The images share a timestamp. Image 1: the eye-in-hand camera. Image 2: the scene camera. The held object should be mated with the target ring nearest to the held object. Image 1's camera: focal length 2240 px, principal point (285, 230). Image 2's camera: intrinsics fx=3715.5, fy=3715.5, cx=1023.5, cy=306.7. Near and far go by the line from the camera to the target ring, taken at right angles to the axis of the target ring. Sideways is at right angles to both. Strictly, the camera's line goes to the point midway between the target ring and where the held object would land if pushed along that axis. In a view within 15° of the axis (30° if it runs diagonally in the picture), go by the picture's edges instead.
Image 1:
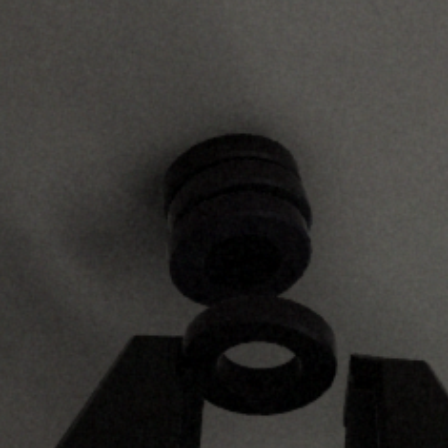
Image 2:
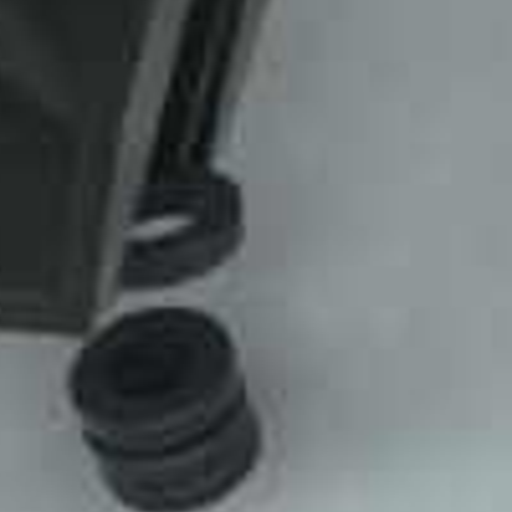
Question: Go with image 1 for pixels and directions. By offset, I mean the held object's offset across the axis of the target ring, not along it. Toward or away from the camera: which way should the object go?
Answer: Away from the camera

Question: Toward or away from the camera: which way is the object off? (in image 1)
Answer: Toward the camera
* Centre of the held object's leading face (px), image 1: (259, 342)
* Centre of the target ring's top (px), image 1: (241, 263)
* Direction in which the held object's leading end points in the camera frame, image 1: [0.01, -0.74, 0.68]
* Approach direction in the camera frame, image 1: [-0.18, -0.72, 0.67]
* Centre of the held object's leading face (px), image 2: (161, 242)
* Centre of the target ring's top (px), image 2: (149, 364)
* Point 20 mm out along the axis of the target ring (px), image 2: (48, 110)
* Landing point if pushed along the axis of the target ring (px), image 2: (207, 360)
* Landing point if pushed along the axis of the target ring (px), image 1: (233, 230)
